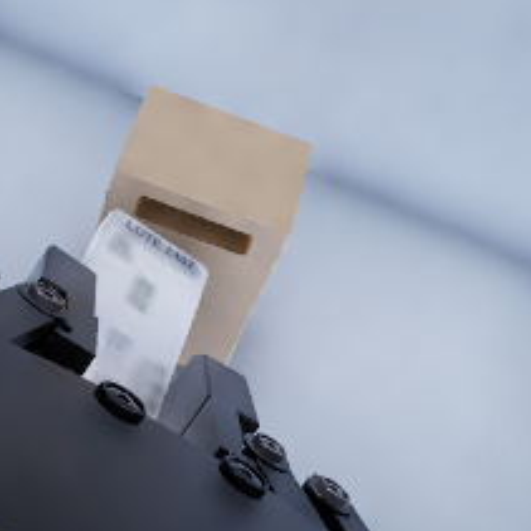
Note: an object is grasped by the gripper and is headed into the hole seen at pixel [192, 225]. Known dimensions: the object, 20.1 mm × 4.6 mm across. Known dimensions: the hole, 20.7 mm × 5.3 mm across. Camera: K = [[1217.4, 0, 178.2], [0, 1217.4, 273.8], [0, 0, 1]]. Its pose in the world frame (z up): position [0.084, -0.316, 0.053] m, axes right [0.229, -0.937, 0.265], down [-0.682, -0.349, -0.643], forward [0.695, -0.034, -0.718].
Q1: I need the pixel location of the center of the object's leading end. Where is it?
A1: (157, 245)
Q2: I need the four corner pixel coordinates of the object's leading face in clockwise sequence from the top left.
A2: (115, 204), (211, 268), (197, 284), (102, 221)
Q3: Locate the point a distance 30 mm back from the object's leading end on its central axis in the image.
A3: (108, 359)
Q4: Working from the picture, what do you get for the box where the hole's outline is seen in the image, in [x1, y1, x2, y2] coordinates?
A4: [132, 194, 254, 257]
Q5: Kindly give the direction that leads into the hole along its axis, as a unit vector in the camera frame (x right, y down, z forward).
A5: [0.23, -0.68, 0.70]
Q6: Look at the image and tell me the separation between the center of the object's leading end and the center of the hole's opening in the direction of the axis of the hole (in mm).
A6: 2.7 mm
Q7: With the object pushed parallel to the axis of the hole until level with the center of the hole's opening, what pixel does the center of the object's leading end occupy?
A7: (160, 234)
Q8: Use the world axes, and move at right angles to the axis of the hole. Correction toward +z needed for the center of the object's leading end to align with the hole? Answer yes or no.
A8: Yes
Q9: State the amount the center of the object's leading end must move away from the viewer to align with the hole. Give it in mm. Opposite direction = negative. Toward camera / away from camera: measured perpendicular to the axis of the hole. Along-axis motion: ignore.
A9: -4.5
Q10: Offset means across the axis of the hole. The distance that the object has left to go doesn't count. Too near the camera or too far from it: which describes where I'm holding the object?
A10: Too far from it.
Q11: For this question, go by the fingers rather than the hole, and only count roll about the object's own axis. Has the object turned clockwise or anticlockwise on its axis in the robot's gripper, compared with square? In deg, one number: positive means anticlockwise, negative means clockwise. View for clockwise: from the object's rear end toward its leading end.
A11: 2
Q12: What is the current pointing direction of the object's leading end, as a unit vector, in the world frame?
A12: [0.99, -0.04, -0.10]
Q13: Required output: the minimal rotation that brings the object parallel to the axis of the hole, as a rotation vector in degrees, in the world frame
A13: [0, -6, 2]
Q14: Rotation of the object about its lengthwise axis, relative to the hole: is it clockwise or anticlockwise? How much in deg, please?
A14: Clockwise, 15°
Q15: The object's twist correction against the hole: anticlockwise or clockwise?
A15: The twist correction is anticlockwise.
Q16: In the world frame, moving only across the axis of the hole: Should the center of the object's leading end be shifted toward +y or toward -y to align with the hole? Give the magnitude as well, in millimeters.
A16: -y, 4.6 mm
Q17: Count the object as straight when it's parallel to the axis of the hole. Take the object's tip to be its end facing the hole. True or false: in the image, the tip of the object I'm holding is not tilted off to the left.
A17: True
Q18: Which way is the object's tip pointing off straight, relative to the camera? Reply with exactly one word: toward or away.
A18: away
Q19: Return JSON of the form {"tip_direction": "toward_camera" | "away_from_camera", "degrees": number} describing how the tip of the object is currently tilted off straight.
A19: {"tip_direction": "away_from_camera", "degrees": 6}
